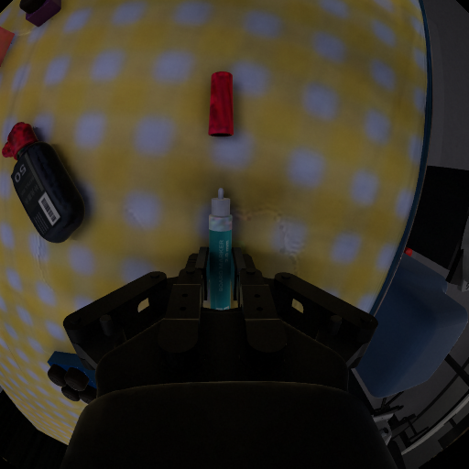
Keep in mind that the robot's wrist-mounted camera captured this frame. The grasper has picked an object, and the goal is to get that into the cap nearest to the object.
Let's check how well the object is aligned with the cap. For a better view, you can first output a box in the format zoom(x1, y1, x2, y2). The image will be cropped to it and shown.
zoom(130, 110, 300, 280)
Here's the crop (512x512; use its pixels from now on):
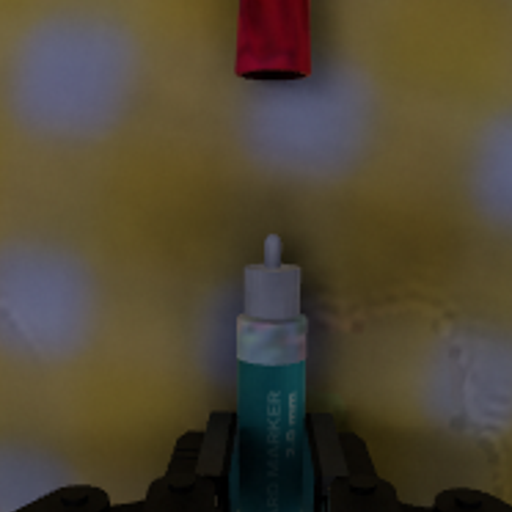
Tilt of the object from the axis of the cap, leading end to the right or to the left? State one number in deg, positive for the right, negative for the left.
1
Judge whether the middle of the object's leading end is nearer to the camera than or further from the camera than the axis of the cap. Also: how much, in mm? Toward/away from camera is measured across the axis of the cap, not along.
Can't tell exactly from this view: somewhere between 7.0 mm nearer and 11.0 mm further. I'd look again from closer, or from another side.
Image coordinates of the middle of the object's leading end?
(273, 234)
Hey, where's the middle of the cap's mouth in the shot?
(273, 74)
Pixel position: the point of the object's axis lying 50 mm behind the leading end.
(271, 448)
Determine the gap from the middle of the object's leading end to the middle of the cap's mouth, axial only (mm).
34.8 mm
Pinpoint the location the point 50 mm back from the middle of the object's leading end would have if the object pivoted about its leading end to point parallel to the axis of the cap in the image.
(275, 448)
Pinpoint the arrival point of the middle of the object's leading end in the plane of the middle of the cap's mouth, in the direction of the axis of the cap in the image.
(272, 74)
